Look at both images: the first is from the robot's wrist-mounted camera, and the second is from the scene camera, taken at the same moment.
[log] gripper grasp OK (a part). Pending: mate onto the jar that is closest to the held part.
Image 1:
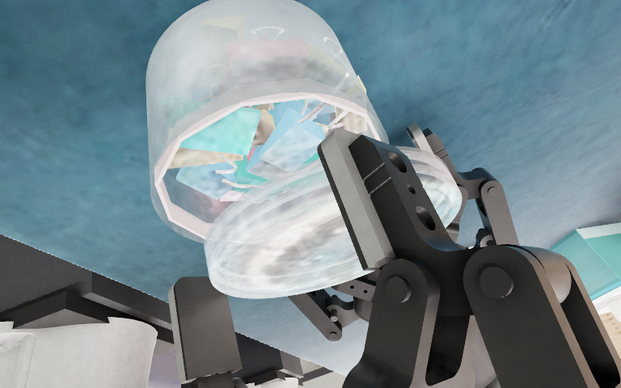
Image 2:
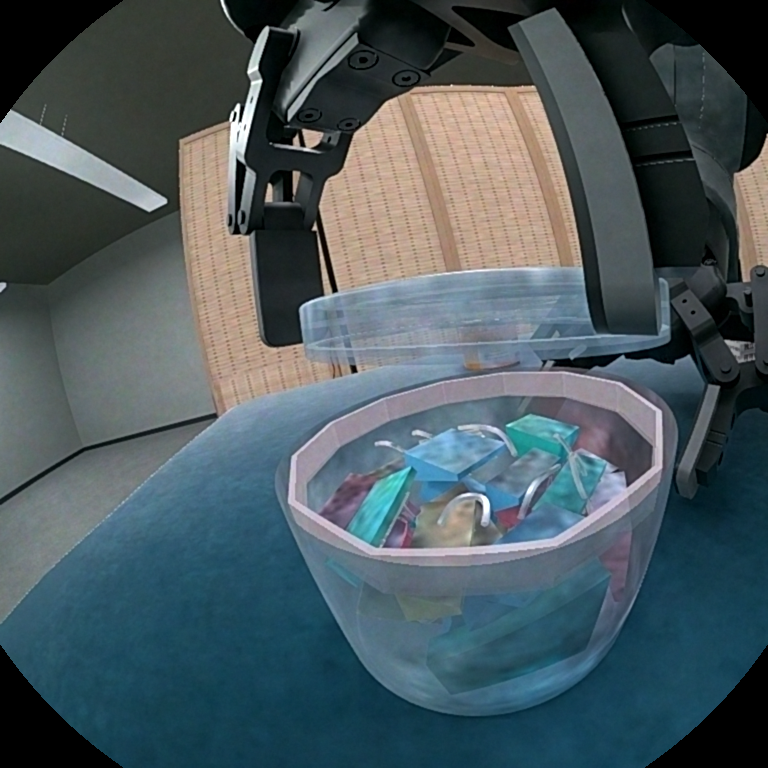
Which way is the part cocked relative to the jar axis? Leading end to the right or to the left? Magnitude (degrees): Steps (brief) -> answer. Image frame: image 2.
Leading end at (487, 334)
10 mm back along its center line: (484, 299)
If it were straight, that would be at (480, 299)
The difference has a component of 3.5 px to the right
At about 3.45 px/mm, that's 3.5 / 3.45 = 1.0 mm
Its rear end leans asin(1.0 / 10) = 6° that way, so its leading end points to the left
So: left, 6°

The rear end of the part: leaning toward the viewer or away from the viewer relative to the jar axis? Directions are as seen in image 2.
away

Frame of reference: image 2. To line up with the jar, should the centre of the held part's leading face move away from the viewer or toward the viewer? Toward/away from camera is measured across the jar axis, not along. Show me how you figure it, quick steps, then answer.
Image 2: leading end at (487, 334), jar at (471, 421)
Image 1: leading end at (329, 223), jar at (276, 184)
Let g be the gap along the axis, d the offset away from image 2's camera, and s the offset to the right in image 2
s ≈ 7.7 mm
In image 2 it looks 23.8 mm out along the axis: 0.93 g + 0.37 d - 0.02 s = 23.8
In image 1 it looks 16.8 mm across the axis (right is positive): 0.99 d - 0.15 s = 16.8
Solving: g = 18.5 mm, d = 18.1 mm
So: toward

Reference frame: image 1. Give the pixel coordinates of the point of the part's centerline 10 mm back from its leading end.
(337, 245)

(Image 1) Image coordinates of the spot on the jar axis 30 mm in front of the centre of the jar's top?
(294, 247)

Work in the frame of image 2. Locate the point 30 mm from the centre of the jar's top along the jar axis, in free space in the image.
(450, 299)

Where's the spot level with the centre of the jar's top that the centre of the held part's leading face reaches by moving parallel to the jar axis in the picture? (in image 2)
(496, 395)

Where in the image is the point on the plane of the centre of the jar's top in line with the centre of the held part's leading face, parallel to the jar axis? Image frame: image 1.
(317, 188)

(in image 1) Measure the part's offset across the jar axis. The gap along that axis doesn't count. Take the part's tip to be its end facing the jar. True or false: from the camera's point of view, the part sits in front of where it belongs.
False

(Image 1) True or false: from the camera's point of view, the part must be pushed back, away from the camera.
False
